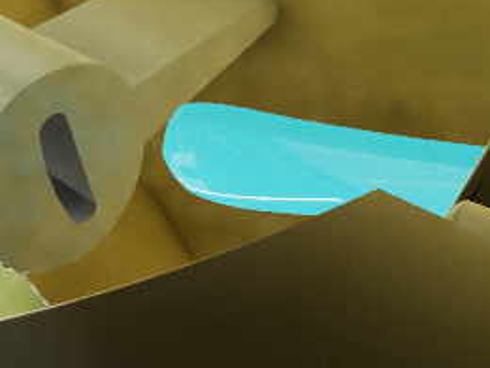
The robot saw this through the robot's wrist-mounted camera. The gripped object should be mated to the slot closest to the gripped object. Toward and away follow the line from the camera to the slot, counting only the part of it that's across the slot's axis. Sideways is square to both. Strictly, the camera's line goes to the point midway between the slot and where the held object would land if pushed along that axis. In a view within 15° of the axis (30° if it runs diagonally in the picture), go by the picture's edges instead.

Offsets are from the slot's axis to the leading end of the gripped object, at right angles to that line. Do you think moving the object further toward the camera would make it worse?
No
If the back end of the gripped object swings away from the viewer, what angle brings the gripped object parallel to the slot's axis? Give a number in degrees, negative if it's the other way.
-10
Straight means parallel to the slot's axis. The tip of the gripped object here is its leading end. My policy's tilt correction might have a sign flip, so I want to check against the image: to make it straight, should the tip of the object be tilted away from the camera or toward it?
The tip should be tilted away from the camera.
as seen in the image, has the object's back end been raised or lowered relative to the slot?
it's been raised.
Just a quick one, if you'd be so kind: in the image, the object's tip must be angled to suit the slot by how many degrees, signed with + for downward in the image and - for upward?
-15°
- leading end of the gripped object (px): [166, 149]
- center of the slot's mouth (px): [67, 174]
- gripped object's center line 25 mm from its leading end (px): [286, 168]
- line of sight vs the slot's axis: 48°
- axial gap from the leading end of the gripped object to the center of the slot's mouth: 12 mm
